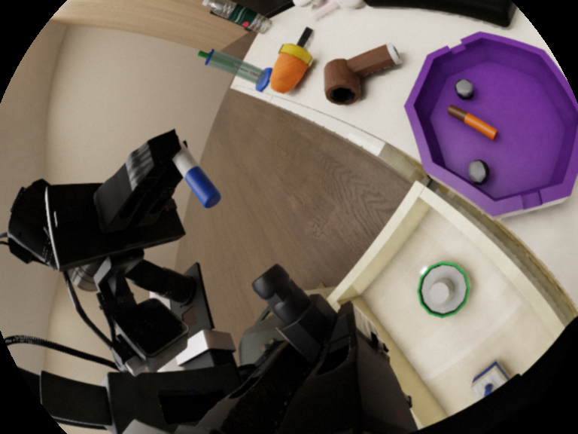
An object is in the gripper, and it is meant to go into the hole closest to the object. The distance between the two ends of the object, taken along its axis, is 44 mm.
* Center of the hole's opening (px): (264, 273)
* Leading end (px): (213, 202)
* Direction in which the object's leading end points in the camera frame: [0.65, 0.75, -0.14]
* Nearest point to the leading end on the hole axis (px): (209, 202)
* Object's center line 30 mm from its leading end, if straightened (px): (180, 154)
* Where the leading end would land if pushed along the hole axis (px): (267, 270)
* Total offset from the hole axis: 2.6 mm
